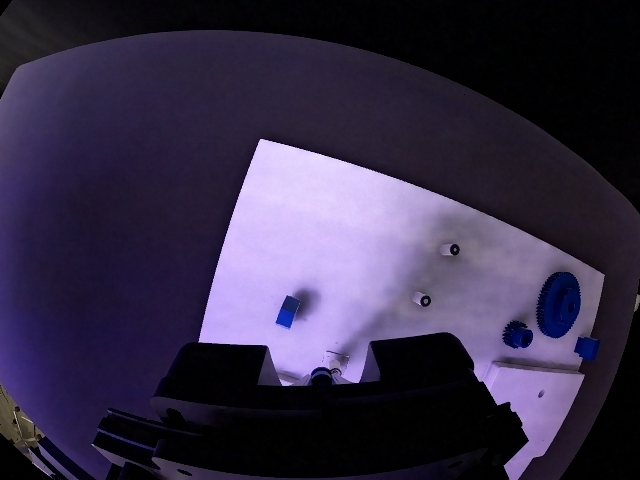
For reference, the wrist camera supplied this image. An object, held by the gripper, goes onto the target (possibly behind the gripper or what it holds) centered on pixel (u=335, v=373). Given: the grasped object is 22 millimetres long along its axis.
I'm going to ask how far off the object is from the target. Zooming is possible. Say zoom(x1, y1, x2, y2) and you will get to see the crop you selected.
zoom(270, 340, 370, 440)
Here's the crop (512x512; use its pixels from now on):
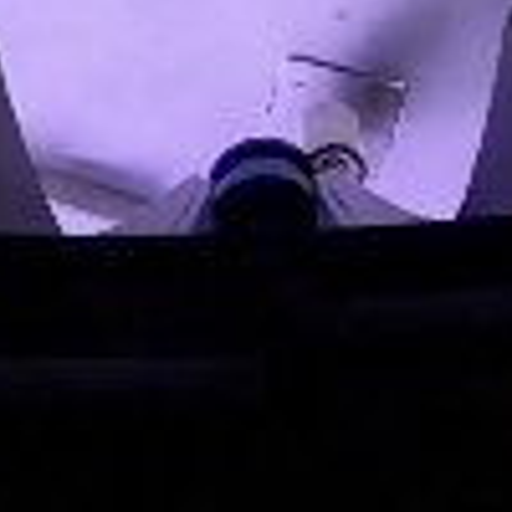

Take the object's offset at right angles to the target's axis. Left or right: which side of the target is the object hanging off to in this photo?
left

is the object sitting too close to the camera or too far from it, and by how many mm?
too close to the camera, 2 mm

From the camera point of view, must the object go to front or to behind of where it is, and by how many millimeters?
To behind, 2 mm

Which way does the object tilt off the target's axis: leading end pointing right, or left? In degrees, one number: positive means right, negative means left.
-2

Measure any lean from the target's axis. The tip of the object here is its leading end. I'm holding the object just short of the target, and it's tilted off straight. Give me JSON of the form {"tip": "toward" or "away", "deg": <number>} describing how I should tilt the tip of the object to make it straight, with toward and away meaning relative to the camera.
{"tip": "toward", "deg": 8}
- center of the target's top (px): (334, 173)
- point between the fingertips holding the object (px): (258, 200)
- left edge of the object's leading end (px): (205, 192)
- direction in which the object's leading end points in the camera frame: [-0.02, 0.18, 0.98]
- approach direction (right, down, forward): [0.01, 0.05, 1.00]
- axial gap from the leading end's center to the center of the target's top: 7 mm
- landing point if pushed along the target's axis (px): (264, 166)
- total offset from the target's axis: 9 mm
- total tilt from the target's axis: 8°
